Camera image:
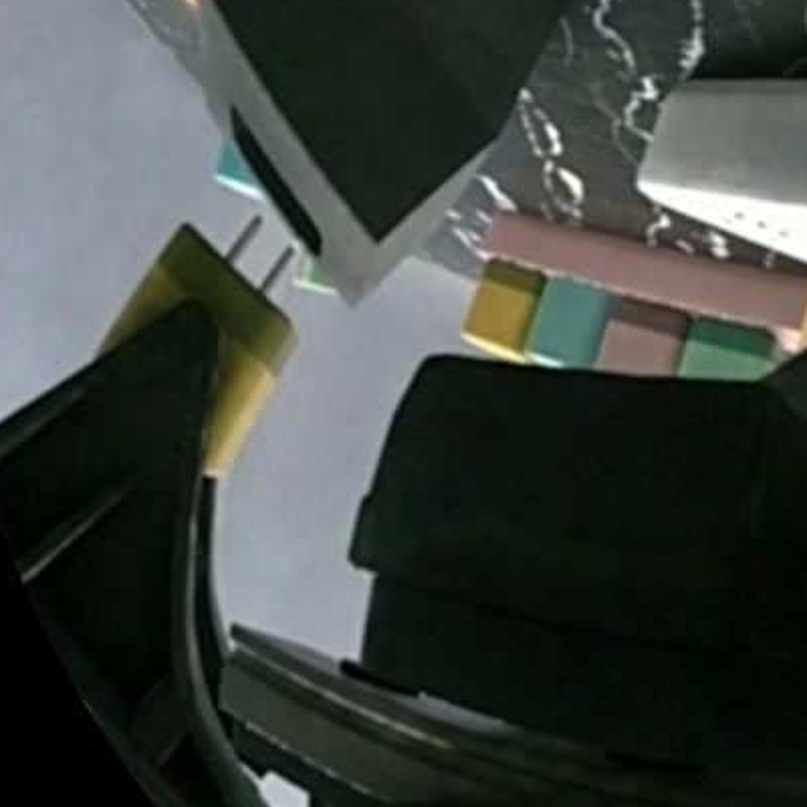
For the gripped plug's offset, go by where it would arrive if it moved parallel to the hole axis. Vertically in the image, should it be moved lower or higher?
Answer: Higher
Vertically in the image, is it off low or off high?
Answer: Low
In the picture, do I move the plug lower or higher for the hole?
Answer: Move it higher in the picture.
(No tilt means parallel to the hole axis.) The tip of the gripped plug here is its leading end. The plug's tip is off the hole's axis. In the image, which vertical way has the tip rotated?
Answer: Up
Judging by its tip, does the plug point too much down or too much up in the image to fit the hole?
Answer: up
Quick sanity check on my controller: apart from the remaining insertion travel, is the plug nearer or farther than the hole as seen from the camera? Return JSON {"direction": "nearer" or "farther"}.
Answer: {"direction": "farther"}
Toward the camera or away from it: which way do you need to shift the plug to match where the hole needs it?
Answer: Toward
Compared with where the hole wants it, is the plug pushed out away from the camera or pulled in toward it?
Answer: Pushed out
